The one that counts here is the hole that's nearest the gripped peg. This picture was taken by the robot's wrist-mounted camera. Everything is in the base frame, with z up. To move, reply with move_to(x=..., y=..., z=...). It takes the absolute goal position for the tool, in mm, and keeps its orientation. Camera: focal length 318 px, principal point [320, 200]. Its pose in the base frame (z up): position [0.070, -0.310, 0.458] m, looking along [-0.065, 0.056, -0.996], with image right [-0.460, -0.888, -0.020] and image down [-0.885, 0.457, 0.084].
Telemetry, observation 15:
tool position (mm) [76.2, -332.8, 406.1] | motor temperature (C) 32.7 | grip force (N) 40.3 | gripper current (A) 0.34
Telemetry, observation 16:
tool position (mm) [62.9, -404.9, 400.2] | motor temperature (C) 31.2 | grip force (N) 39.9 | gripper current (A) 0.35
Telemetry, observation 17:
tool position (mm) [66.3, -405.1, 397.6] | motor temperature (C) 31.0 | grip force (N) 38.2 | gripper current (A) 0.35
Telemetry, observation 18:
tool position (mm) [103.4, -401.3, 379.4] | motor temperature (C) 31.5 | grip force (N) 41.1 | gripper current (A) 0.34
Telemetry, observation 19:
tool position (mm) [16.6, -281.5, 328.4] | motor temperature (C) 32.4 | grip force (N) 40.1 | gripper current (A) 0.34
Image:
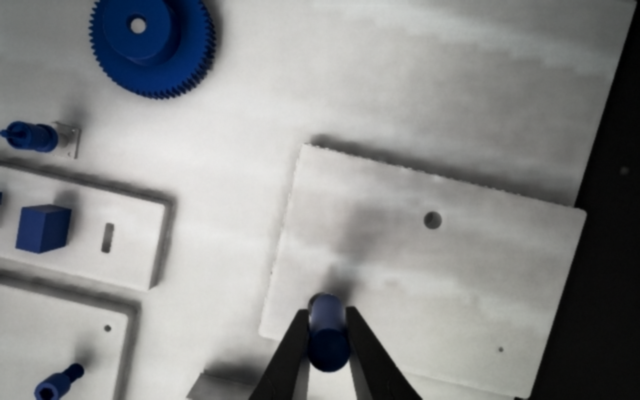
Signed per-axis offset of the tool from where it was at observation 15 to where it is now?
[-59.6, 51.3, -77.7]

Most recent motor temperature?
32.4 C

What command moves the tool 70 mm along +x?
move_to(x=86.6, y=-281.5, z=328.4)

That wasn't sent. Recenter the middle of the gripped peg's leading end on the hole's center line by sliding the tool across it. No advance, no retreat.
move_to(x=17.3, y=-279.6, z=328.4)
